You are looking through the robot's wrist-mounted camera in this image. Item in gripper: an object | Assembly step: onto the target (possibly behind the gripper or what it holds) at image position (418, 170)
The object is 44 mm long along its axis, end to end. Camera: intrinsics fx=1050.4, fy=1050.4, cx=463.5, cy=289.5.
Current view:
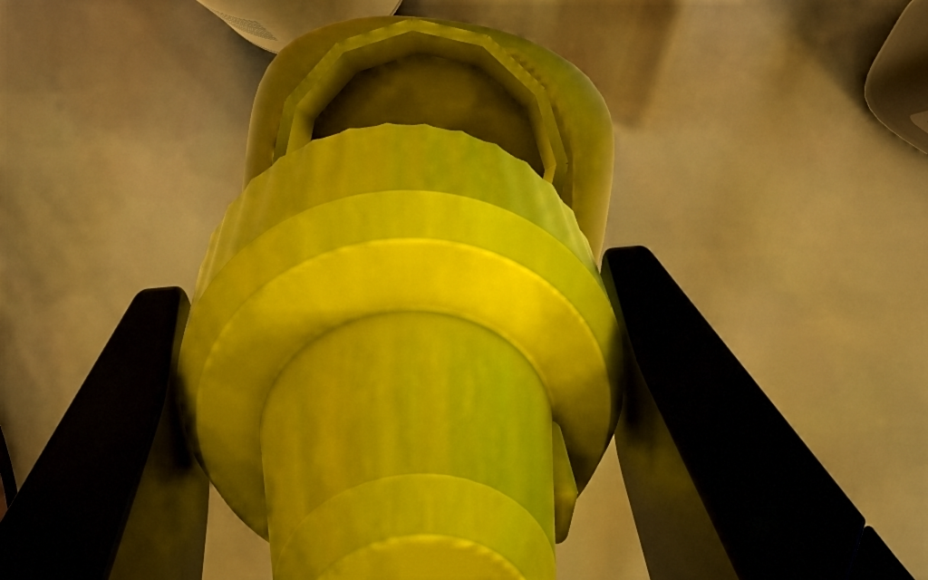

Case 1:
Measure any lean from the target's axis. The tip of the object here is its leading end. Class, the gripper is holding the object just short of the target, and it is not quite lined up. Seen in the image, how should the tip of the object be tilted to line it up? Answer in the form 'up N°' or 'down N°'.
down 24°

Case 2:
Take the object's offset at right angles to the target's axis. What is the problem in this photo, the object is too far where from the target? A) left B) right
A

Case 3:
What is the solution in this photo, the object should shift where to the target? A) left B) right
B

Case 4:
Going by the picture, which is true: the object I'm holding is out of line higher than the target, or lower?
lower

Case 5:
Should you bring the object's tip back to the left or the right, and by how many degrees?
The right, 4°

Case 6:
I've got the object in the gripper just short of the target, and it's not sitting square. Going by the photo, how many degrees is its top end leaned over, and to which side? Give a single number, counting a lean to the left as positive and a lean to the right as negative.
-4°

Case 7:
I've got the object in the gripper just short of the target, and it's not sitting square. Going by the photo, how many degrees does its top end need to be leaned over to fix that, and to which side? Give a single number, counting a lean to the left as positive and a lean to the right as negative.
4°
